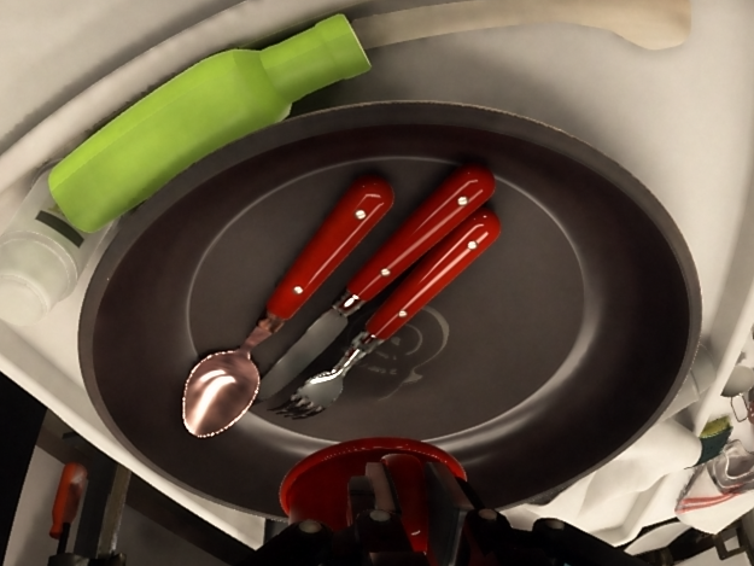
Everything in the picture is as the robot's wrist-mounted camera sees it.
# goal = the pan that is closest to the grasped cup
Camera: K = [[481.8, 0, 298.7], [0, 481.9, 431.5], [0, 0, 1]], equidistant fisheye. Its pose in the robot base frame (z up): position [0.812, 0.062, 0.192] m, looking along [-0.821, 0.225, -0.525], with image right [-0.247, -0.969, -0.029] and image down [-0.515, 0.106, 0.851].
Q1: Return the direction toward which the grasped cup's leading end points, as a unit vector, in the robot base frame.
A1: [-0.11, 0.03, -0.99]
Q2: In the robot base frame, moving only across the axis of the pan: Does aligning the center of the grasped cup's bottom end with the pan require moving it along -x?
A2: No
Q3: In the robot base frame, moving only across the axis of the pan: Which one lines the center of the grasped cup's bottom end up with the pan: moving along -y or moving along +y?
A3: -y
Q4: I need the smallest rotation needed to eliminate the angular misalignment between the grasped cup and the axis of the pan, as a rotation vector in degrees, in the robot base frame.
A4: [-2, -6, 0]
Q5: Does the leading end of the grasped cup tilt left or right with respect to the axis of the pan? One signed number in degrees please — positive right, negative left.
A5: -1.2
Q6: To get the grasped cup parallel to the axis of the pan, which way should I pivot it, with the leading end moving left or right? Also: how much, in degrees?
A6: Right, 1.2°
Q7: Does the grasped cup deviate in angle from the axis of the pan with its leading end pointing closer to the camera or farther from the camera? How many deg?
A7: Farther, 6.5°
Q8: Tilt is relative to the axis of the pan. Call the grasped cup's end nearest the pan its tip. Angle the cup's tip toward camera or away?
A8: toward
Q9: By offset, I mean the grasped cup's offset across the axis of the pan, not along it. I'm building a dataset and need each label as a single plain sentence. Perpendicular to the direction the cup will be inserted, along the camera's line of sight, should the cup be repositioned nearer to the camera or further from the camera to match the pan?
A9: It should be repositioned nearer to the camera.
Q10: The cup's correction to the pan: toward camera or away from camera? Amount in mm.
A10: Toward camera, 14 mm.
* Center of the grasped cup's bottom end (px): (373, 490)
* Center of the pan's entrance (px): (399, 420)
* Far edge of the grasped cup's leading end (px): (378, 531)
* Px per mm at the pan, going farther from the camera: 1.1
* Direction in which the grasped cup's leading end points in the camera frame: [0.03, -0.78, 0.62]
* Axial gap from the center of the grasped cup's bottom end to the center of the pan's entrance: 31 mm
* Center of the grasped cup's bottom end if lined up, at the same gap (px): (404, 476)
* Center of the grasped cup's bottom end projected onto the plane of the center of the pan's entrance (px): (370, 436)
